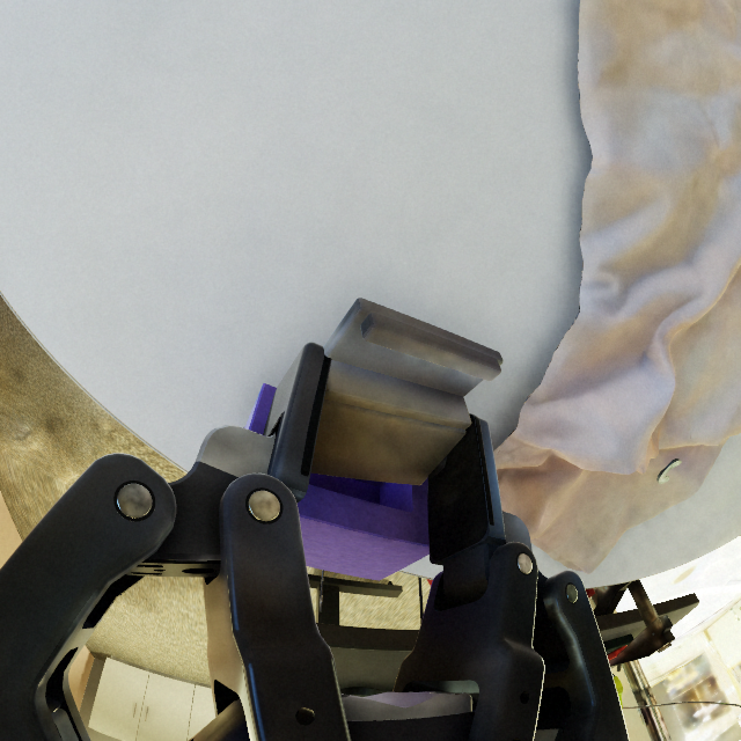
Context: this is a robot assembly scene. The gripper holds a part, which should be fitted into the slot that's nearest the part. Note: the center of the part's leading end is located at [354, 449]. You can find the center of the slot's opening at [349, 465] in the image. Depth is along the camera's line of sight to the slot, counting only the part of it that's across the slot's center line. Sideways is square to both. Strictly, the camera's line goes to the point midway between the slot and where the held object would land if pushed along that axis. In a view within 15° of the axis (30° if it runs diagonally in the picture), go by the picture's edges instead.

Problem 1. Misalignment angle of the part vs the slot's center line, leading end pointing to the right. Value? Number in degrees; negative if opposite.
-5

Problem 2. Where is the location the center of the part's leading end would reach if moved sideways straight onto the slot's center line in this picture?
[359, 454]

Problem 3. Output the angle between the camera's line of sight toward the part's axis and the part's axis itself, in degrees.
41 deg

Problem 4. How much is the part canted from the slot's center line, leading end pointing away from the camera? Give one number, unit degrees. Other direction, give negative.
2

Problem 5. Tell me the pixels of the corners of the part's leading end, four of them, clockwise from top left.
[282, 405], [408, 431], [420, 486], [282, 470]

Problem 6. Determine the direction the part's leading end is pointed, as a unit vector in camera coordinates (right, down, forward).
[-0.51, 0.59, 0.63]

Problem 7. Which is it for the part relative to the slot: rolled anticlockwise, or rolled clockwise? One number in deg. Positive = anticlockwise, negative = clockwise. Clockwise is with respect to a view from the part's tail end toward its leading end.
12

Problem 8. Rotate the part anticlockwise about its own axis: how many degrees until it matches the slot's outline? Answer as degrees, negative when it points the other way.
-12

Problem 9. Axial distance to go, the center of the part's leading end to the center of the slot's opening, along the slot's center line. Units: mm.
7 mm

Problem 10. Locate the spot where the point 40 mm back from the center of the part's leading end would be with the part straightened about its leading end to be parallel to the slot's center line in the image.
[433, 352]

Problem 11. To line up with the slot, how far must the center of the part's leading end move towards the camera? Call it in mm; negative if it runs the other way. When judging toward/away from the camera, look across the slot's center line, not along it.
0

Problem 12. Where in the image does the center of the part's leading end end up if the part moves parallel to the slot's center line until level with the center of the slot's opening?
[344, 460]

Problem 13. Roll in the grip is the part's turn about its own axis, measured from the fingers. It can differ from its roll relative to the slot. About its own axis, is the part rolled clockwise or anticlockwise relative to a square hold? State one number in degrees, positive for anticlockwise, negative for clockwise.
12

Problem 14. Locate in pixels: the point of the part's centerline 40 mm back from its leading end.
[443, 364]
